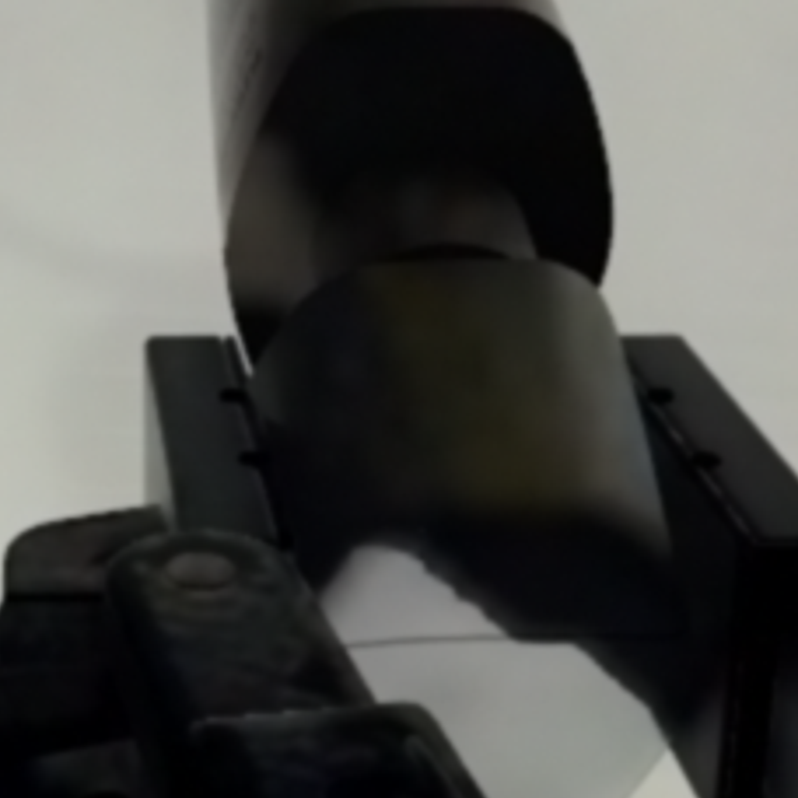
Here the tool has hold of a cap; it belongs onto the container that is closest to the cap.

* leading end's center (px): (423, 464)
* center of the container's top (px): (443, 338)
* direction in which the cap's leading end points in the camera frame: [-0.01, -0.68, 0.73]
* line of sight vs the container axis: 38°
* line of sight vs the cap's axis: 52°
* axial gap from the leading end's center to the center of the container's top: 6.4 mm
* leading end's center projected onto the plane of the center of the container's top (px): (411, 412)
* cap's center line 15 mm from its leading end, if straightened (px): (452, 601)

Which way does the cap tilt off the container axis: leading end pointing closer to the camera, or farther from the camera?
closer

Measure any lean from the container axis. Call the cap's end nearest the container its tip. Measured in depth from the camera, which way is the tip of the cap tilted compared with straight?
Toward the camera

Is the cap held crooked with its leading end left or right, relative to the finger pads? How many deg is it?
0°

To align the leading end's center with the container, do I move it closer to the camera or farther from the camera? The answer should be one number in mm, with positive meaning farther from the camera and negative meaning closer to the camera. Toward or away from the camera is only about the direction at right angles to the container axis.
-6.6

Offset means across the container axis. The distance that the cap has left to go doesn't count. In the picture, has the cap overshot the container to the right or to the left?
It has overshot to the left.

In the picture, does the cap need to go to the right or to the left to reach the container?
It needs to go to the right.
